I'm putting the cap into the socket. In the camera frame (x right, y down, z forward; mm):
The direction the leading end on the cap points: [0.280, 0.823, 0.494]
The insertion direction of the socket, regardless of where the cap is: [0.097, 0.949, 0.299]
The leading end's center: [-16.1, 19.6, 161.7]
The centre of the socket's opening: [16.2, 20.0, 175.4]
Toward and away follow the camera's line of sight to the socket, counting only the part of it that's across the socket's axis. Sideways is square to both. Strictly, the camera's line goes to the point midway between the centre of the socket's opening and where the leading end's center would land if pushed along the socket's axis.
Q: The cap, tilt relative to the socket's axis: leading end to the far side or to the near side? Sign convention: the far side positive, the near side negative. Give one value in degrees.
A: 12.7
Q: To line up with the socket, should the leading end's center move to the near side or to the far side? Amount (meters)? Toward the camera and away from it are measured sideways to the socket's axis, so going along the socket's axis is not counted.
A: 0.0116 m to the far side
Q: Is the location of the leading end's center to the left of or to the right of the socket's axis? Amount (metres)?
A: 0.0322 m left
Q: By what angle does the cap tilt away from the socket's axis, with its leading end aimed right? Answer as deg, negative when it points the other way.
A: 11.4
